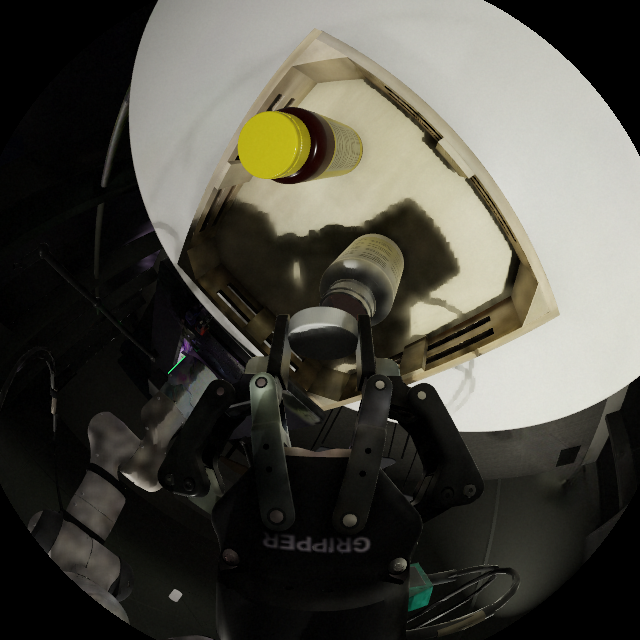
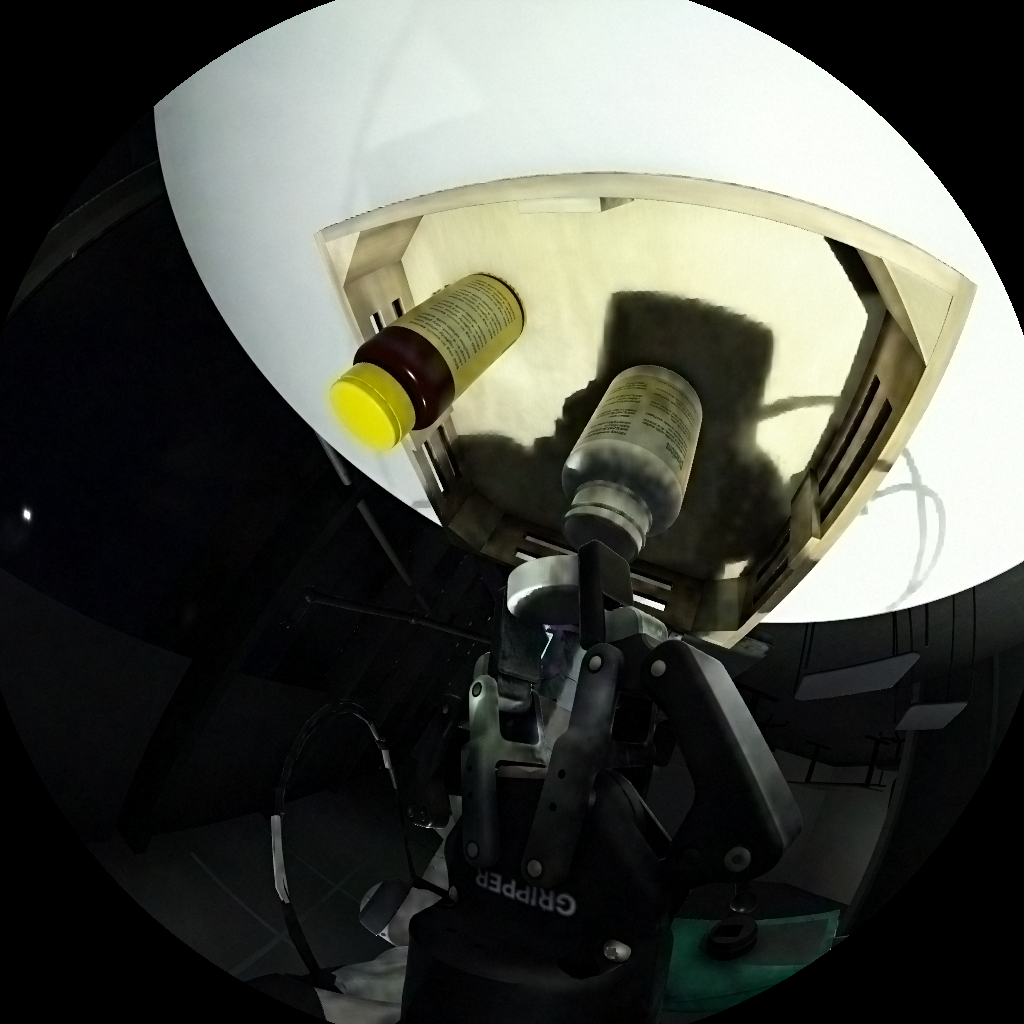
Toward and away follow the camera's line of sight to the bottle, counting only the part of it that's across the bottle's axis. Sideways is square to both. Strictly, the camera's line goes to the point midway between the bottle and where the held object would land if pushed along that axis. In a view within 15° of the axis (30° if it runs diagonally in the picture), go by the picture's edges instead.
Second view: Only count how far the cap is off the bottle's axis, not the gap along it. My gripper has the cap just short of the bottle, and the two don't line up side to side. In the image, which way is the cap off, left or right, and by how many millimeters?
Left, 6.9 mm

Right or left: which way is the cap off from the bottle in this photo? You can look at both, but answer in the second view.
It's off to the left.

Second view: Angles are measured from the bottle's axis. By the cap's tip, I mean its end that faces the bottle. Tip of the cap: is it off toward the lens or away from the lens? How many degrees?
Away from the lens, 5.4°

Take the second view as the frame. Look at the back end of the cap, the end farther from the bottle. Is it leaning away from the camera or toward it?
Toward it

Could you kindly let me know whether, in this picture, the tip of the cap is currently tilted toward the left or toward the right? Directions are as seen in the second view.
The tip is tilted toward the left.

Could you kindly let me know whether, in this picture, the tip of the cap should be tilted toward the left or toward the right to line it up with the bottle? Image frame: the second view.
The tip should be tilted toward the right.
